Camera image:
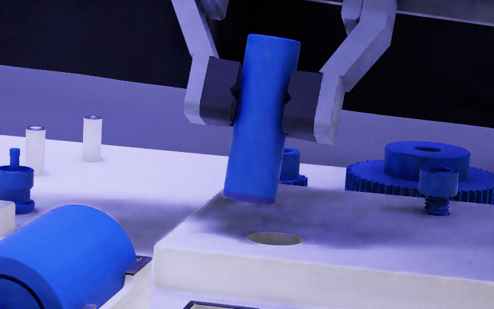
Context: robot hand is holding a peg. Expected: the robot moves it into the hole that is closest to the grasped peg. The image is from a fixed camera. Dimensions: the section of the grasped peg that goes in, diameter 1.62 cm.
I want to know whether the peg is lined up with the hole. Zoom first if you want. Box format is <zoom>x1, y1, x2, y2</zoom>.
<zoom>60, 19, 350, 309</zoom>
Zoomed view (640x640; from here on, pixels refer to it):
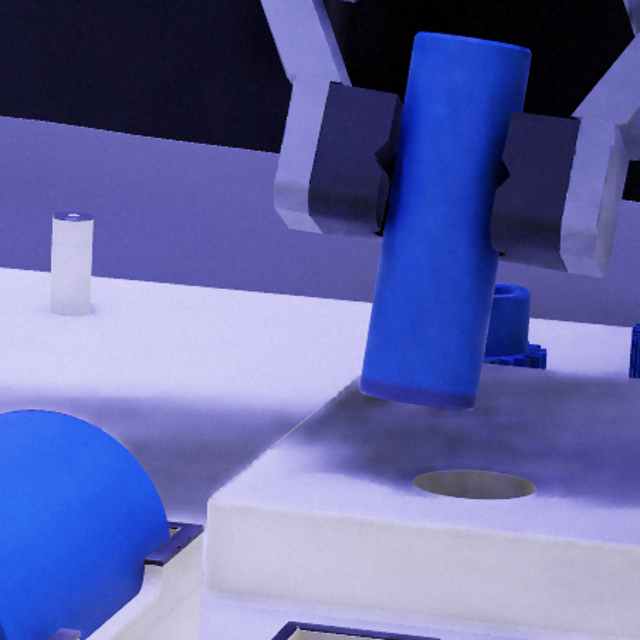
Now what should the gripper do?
Tilt the peg's tail end 5° to the left and 9° nearer to the camera, pivoting on its leading end. Shift the peg 8.6 mm to the right and 1.2 mm further from the camera. Then push it straight in.
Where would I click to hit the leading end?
(416, 402)
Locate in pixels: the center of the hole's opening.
(475, 483)
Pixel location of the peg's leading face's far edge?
(416, 398)
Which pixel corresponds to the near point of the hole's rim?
(474, 498)
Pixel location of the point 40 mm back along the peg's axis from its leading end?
(460, 112)
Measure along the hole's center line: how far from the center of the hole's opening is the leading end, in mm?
11.3 mm
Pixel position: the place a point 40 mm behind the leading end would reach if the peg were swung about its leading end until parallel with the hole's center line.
(432, 111)
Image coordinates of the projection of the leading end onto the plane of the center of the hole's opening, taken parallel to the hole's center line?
(412, 482)
